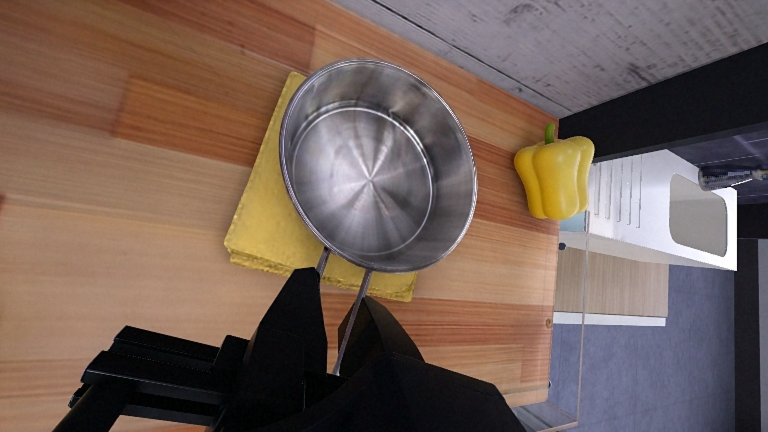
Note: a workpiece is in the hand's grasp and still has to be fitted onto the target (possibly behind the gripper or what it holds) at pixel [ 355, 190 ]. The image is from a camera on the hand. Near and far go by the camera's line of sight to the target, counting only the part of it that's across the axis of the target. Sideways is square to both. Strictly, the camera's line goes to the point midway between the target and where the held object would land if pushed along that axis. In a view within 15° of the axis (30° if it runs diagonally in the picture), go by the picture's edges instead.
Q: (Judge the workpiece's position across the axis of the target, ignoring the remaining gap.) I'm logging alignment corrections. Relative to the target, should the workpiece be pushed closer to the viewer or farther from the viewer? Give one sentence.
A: It should be pushed closer to the viewer.
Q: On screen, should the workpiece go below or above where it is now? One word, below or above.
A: below
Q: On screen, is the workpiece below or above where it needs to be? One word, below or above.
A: above
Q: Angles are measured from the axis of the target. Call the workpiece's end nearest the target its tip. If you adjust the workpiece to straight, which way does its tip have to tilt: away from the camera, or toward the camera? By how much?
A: Away from the camera, 6 degrees
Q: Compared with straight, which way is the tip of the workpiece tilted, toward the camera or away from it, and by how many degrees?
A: Toward the camera, 6°
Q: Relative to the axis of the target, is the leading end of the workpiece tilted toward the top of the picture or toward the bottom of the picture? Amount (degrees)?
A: Down, 5 degrees
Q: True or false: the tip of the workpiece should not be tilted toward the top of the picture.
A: False
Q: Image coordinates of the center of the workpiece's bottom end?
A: [370, 179]
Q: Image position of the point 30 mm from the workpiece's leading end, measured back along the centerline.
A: [397, 161]
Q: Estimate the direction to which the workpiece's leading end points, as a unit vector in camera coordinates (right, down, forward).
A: [-0.46, 0.16, 0.88]
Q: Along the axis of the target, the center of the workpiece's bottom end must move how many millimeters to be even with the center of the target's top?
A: 8.8 mm
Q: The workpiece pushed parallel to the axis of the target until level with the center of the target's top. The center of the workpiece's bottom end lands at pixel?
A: [364, 182]
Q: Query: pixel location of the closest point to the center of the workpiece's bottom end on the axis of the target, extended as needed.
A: [360, 188]
